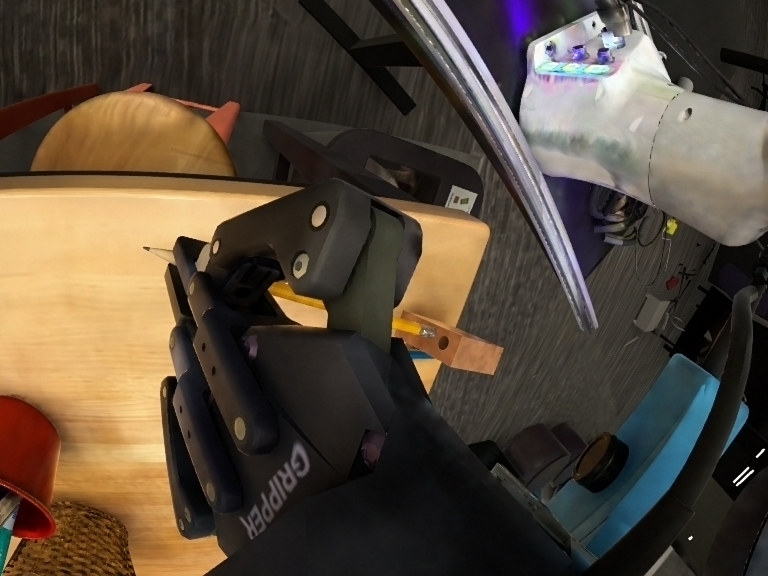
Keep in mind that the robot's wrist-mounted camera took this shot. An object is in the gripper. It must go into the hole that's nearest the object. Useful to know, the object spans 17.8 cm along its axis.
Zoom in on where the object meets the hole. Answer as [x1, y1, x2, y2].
[370, 280, 470, 380]
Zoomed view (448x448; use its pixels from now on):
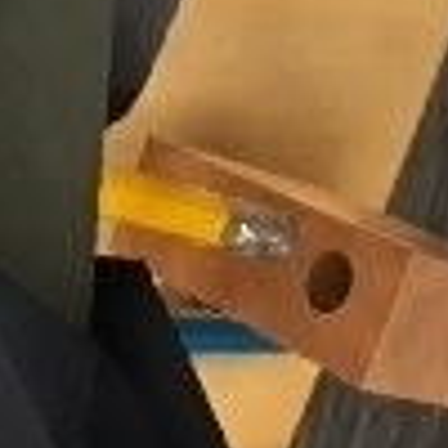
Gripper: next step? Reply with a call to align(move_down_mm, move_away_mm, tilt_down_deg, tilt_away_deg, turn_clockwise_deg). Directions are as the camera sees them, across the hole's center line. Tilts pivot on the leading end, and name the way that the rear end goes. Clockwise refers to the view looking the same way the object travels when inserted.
align(4.3, -3.0, 0, 4, 0)
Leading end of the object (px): [276, 237]
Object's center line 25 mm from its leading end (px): [158, 205]
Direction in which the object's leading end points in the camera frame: [0.73, 0.26, 0.63]
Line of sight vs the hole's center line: 44.2°
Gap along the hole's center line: 10.0 mm
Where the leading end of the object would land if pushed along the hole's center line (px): [322, 250]
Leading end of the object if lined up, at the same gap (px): [282, 269]
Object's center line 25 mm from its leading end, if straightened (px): [149, 202]
